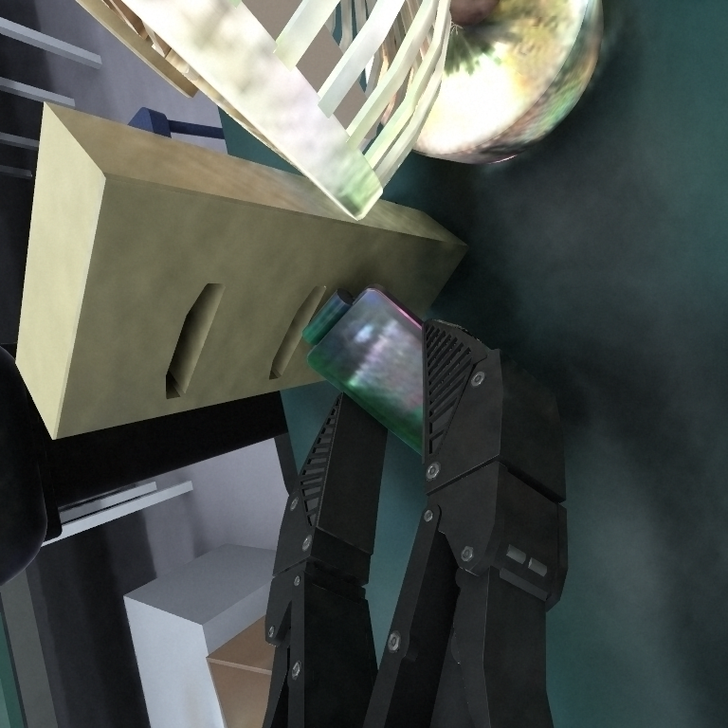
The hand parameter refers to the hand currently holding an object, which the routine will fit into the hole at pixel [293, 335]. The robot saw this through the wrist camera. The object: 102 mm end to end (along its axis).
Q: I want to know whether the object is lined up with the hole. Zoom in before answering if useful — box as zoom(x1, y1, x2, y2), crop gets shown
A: zoom(170, 110, 460, 400)
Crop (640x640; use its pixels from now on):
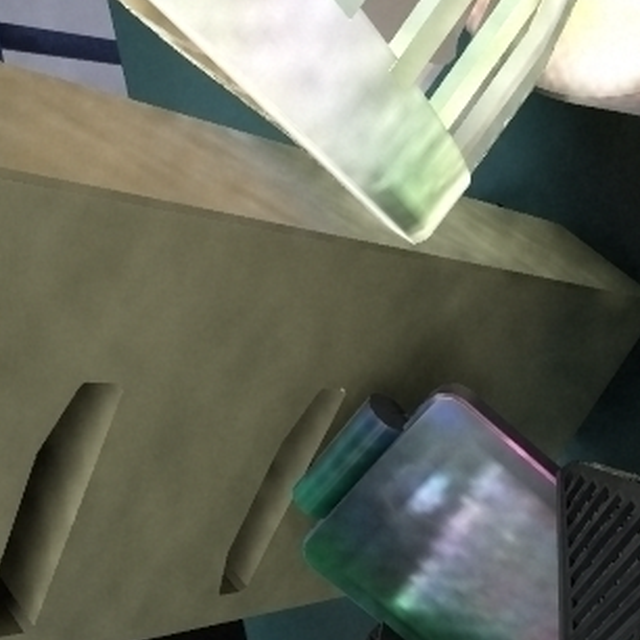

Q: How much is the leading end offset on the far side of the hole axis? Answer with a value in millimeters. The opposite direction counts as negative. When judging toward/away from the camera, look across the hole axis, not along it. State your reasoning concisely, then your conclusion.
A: Leading end at x=330, y=442, hole at x=273, y=498
Gap along the axis ≈ 6.0 mm
Pushed straight in, it lands at x=311, y=423
Its miss has a component of 29.4 px to the near side
Scale that way ≈ 2.93 px/mm
Offset = 29.4 / 2.93 = 10.0 mm
Answer: -10.0

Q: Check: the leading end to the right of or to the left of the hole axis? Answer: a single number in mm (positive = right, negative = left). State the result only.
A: 15.0

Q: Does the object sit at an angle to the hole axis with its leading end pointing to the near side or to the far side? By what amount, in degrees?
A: 33 deg to the near side
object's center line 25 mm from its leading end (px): x=434, y=529
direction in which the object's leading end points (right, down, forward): [-0.76, -0.63, -0.17]
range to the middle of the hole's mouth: 19.1 cm
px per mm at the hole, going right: 5.2
